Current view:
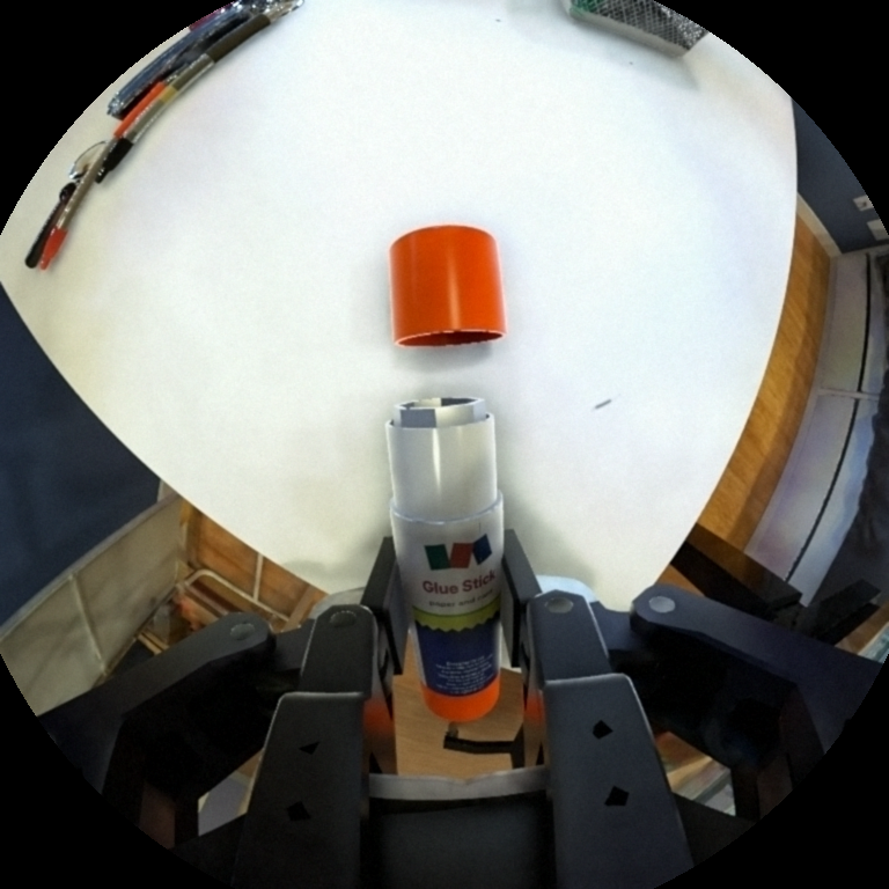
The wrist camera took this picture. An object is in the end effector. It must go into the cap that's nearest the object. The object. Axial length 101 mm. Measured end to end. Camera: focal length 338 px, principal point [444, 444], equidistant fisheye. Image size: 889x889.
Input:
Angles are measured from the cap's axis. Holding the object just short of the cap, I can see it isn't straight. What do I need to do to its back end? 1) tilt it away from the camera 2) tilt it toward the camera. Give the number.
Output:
2

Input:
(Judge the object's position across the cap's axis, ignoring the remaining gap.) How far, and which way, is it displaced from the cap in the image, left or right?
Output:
4 mm left

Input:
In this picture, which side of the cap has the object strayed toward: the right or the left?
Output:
It has strayed toward the left.

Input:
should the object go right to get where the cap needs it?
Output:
yes

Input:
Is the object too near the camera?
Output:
Yes
